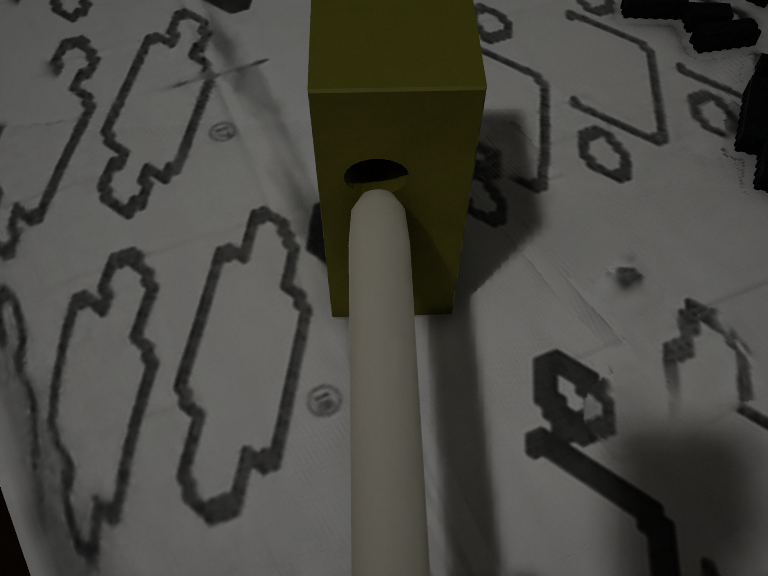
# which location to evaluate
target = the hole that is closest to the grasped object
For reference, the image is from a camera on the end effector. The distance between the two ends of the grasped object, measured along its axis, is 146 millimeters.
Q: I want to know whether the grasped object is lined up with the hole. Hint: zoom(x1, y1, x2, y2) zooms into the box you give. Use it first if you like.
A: zoom(240, 40, 580, 380)
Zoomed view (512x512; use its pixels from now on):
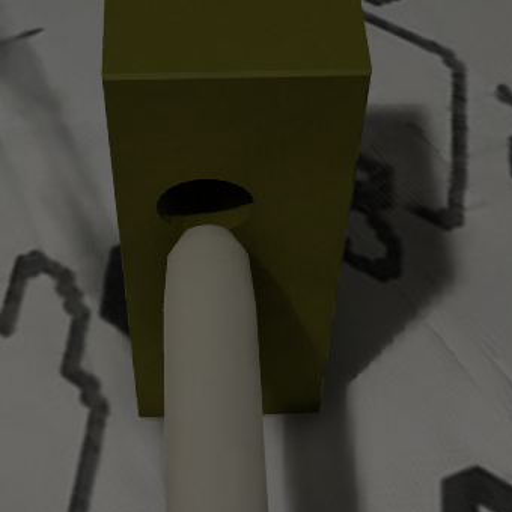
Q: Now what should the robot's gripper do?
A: Shift the grasped object 3.2 mm closer to the camera. Then slide it straight in.
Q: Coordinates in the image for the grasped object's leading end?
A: [207, 236]
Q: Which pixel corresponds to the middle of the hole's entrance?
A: [205, 206]
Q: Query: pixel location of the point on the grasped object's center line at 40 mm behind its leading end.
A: [216, 489]
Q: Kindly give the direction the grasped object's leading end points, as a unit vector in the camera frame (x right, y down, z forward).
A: [-0.03, -0.82, 0.57]
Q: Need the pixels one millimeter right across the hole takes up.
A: 7.2
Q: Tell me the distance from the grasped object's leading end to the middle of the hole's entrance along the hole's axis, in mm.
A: 2.8 mm
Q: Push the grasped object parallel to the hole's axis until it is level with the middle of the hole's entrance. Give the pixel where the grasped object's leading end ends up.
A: [206, 221]
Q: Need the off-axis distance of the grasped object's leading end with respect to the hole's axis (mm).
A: 3.2 mm
